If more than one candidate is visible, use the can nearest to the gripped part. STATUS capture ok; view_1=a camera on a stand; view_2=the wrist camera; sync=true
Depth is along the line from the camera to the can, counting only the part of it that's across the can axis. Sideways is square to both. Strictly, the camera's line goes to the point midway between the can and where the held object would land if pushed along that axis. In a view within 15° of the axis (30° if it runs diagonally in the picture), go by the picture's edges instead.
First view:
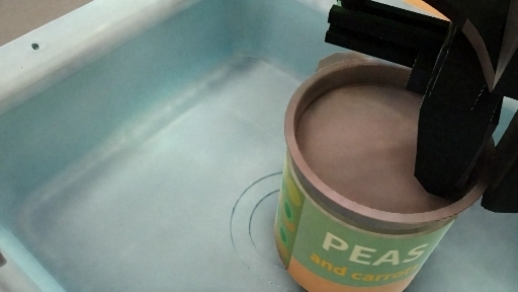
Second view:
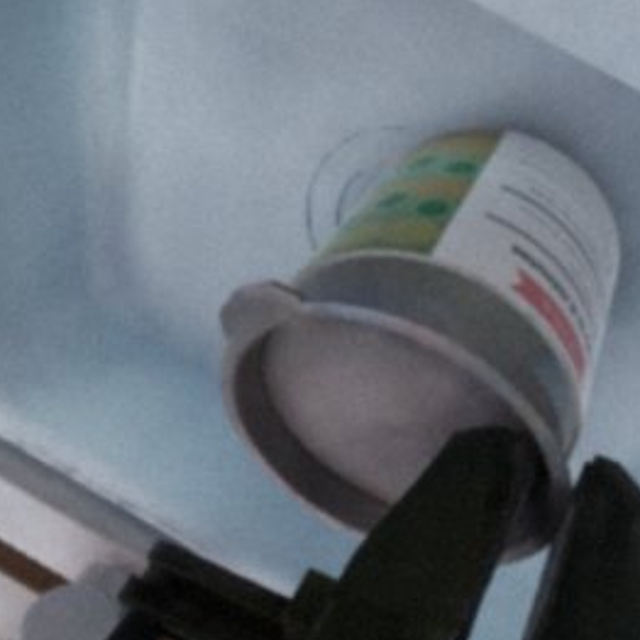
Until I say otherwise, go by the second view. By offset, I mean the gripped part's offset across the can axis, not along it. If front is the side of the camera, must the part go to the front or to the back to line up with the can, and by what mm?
To the front, 0.8 mm.
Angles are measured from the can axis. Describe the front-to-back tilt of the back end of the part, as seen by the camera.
Leaning away from the camera
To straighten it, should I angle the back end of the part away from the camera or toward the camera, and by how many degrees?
Toward the camera, 3.3 degrees
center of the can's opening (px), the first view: (378, 156)
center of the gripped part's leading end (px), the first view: (380, 149)
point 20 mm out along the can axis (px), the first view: (394, 116)
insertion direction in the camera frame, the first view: [-0.06, 0.64, 0.77]
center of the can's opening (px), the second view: (412, 393)
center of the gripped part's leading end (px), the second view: (403, 412)
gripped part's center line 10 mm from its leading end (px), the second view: (382, 451)
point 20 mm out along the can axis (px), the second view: (373, 469)
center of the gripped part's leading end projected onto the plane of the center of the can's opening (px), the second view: (412, 395)
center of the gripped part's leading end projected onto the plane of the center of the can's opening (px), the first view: (377, 158)
